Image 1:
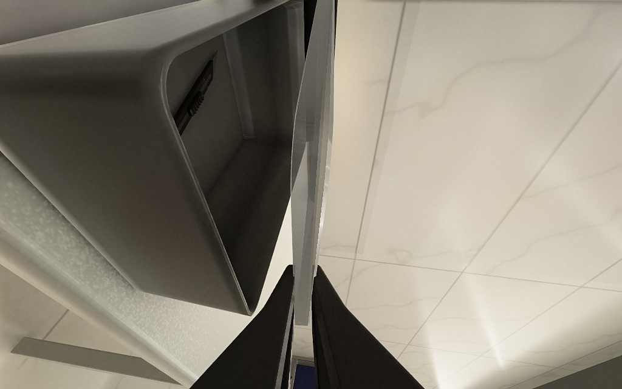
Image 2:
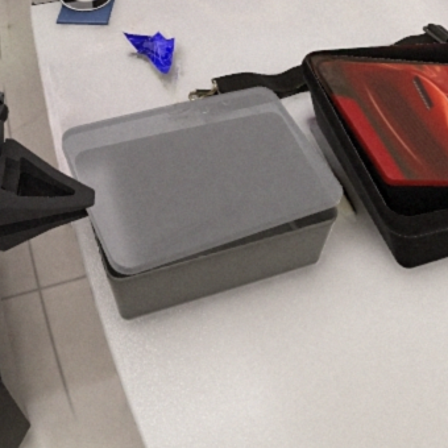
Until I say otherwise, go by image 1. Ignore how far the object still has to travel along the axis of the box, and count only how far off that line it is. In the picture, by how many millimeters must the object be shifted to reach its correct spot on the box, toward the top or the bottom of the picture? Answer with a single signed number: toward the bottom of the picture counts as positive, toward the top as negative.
-1.6 mm
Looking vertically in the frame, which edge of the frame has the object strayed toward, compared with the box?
The bottom edge
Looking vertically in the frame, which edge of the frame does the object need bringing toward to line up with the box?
The top edge
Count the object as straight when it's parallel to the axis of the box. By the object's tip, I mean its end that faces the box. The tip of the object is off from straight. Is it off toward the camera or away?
toward
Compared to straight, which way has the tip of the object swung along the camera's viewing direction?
Toward the camera
